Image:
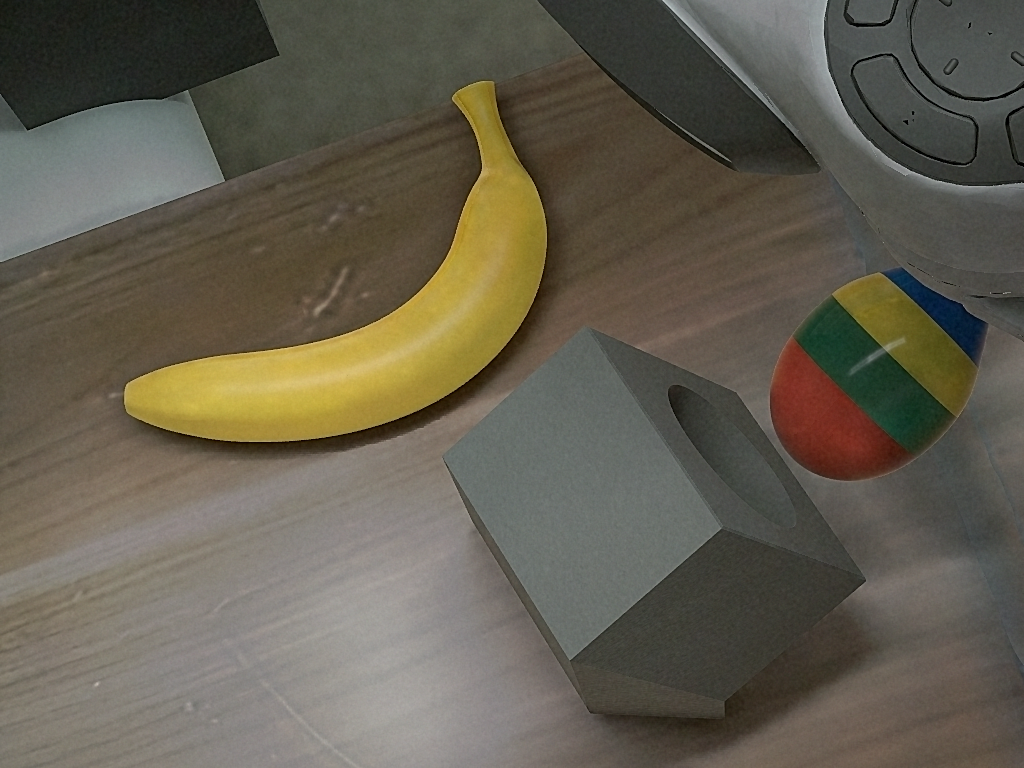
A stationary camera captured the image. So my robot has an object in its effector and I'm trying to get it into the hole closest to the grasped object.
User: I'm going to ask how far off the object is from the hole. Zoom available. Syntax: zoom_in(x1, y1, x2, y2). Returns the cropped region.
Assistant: zoom_in(544, 250, 1024, 730)
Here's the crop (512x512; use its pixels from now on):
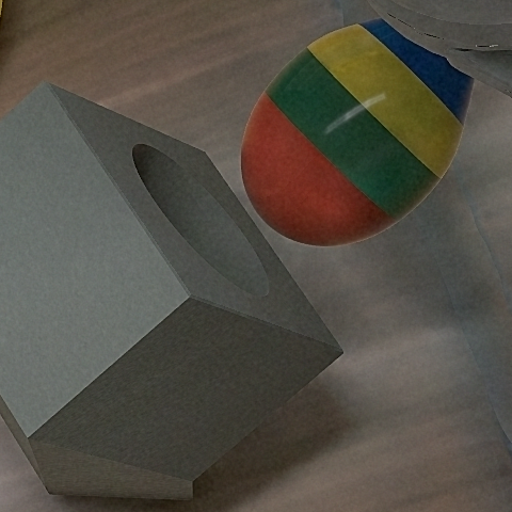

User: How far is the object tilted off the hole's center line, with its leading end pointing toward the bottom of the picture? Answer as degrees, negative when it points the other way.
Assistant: 5

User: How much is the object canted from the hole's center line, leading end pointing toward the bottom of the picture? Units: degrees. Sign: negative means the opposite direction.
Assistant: 5

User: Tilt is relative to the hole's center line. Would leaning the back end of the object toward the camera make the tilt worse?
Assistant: No

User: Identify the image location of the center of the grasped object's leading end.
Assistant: (265, 223)

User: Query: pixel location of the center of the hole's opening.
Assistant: (201, 219)

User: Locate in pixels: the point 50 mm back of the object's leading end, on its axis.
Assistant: (384, 101)

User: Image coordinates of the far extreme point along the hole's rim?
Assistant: (219, 204)

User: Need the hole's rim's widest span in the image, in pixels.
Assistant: 199 px

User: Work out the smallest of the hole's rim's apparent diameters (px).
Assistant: 49 px

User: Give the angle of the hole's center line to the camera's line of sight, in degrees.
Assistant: 76 deg

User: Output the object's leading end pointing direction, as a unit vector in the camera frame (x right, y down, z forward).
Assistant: [-0.69, 0.72, 0.09]

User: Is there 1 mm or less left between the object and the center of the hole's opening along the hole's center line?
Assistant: no

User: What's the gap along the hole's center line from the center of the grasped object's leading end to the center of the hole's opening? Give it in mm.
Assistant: 14 mm

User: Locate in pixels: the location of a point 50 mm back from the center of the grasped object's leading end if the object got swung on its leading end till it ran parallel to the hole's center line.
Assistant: (391, 113)

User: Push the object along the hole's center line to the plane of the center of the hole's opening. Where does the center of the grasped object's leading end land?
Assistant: (231, 252)
